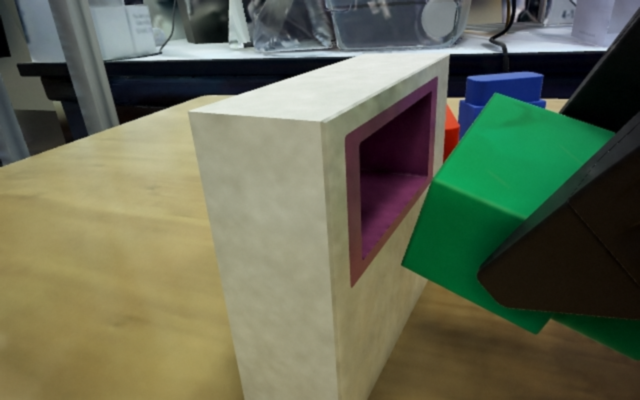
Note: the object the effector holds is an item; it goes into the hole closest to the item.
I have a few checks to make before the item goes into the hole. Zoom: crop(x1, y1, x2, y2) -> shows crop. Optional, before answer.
crop(250, 20, 560, 330)
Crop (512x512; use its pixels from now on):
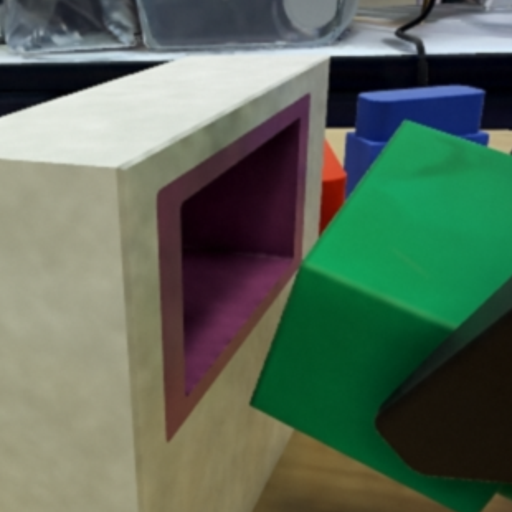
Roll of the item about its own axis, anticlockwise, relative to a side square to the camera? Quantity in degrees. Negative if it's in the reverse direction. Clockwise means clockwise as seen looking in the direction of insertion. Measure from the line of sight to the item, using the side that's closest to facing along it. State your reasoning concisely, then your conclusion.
Across its leading end, its midline runs from (308,312) to (362,176)
Square to the camera, that would run from (298,325) to (370,170)
So it's rolled about 32° anticlockwise
So: +32
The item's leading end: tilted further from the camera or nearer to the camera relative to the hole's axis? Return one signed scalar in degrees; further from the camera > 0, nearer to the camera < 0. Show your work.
If it were straight, the item would be seen about 79° from end-on
It's seen about 85° from end-on
Its rear end leans 85 - 79 = 6° further from the camera, so its leading end points nearer to the camera
So: -6
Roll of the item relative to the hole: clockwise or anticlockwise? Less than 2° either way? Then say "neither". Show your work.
Across its leading end, its midline runs from (308,312) to (362,176)
Matched to the hole, that would run from (305,317) to (365,172)
So it's rolled about 8° anticlockwise
So: anticlockwise
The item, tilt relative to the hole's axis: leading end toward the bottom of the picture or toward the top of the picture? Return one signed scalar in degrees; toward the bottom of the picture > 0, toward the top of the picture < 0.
-16
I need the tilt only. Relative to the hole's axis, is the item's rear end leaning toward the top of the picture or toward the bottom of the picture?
down
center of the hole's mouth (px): (250,238)
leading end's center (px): (333,249)
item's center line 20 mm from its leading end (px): (440,294)
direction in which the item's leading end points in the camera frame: [-0.84, -0.42, 0.34]
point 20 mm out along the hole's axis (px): (355,251)
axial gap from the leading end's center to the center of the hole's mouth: 16.2 mm
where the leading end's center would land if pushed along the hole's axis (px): (250,239)
